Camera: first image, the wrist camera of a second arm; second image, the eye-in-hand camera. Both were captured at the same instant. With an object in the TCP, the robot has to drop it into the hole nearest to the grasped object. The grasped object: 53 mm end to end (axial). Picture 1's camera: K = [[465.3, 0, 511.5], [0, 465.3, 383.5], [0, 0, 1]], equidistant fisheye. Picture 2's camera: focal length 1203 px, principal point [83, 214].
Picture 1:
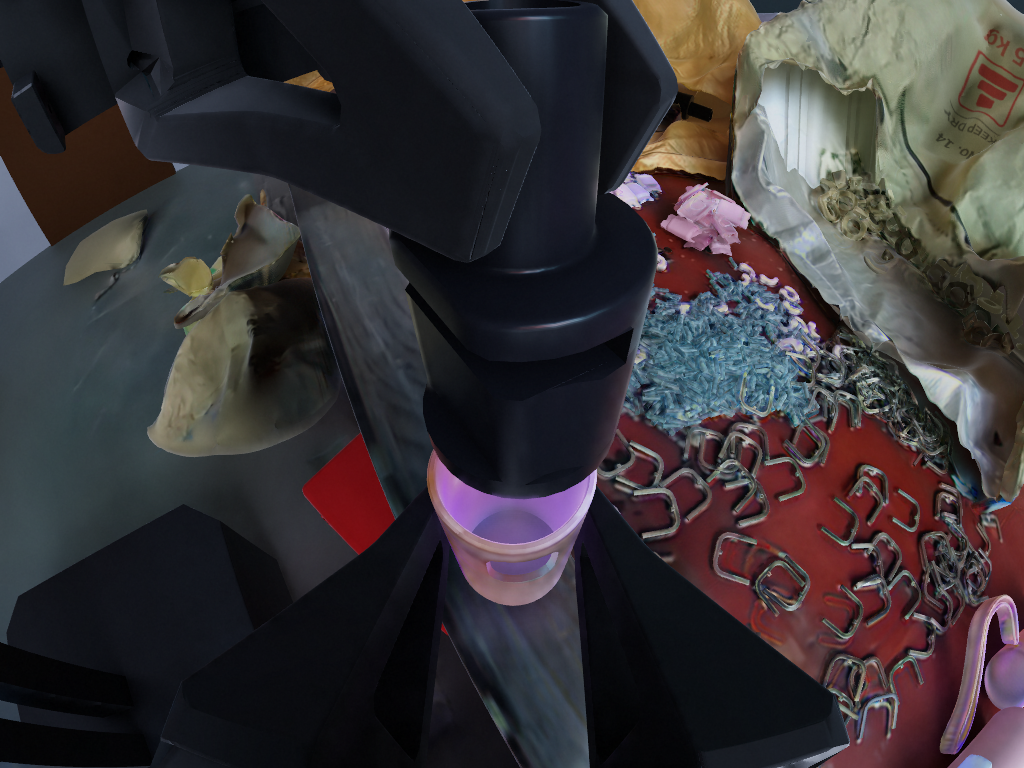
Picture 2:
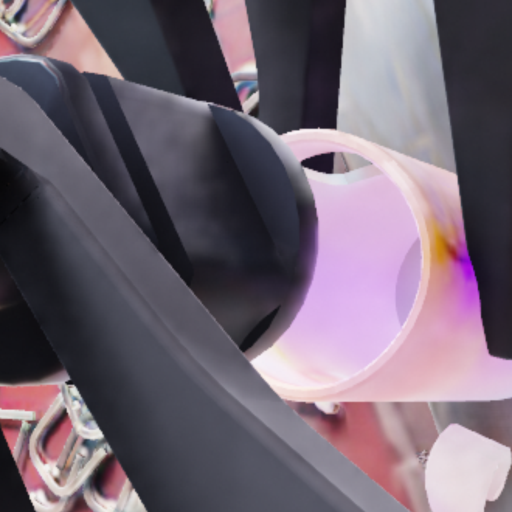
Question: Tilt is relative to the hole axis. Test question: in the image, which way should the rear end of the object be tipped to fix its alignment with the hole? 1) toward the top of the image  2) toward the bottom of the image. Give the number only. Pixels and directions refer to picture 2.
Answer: 1

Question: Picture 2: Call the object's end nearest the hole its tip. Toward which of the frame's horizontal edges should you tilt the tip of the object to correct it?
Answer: Toward the bottom edge

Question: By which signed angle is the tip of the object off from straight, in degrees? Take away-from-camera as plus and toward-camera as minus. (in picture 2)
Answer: +2°

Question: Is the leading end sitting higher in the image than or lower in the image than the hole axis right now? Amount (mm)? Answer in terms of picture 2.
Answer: 0.5 mm higher

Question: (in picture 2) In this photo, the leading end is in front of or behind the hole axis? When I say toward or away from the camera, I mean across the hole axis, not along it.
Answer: behind
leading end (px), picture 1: [522, 416]
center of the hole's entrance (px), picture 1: [512, 469]
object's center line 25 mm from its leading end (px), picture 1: [518, 279]
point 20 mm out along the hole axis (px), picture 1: [511, 409]
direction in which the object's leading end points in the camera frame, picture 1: [0.03, 0.63, 0.78]
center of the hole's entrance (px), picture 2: [302, 263]
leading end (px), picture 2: [200, 239]
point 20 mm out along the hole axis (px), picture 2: [208, 246]
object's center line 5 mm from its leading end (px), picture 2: [174, 237]
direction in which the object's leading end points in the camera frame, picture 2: [0.60, 0.07, 0.79]
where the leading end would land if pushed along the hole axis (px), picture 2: [290, 256]
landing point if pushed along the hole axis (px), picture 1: [520, 472]

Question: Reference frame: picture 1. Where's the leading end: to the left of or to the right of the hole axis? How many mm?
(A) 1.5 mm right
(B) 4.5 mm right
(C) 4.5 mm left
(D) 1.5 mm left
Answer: A
